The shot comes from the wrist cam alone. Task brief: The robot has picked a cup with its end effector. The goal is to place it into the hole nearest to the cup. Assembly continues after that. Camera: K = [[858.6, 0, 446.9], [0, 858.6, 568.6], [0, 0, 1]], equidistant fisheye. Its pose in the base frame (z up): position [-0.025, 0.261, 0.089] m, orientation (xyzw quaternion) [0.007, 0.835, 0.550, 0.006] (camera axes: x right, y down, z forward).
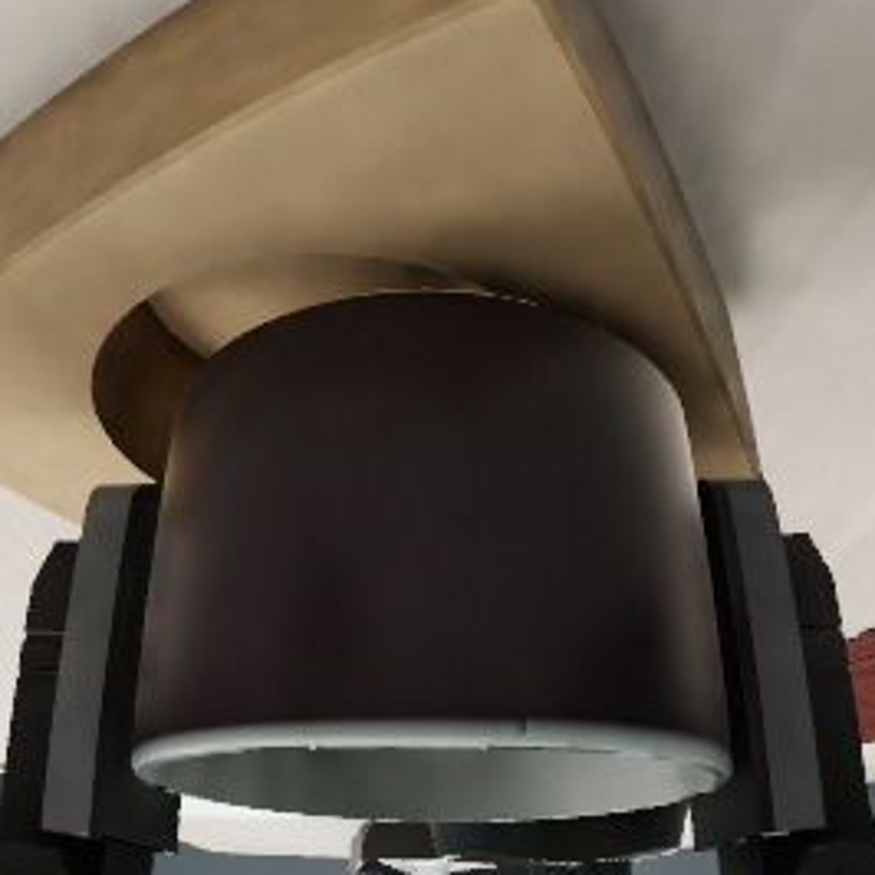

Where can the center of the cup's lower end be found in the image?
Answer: (430, 437)
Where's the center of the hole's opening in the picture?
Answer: (337, 427)
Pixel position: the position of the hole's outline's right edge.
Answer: (582, 439)
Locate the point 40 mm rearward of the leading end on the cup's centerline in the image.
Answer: (426, 792)
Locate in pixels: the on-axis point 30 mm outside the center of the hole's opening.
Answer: (321, 670)
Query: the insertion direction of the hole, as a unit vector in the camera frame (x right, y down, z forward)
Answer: [0.00, -0.92, 0.40]
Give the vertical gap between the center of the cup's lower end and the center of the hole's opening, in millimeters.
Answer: 3 mm
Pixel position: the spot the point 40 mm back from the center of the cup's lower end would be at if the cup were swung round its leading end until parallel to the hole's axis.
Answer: (426, 791)
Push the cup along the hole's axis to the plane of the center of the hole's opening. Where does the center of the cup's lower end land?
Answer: (430, 416)
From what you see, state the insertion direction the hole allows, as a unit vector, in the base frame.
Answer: [0.00, 0.00, -1.00]
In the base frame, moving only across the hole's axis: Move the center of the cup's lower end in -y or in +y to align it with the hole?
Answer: +y
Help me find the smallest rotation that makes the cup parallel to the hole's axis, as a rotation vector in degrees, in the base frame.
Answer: [2, 0, 0]
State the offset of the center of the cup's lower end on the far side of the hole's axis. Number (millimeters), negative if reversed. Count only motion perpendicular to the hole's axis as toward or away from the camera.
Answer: -3
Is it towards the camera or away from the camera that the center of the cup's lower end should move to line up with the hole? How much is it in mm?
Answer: Away, 3 mm
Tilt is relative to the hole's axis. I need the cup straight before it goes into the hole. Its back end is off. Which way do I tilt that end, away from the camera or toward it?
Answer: Toward the camera.
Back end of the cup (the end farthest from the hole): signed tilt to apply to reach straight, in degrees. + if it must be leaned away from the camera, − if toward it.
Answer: -1.5°
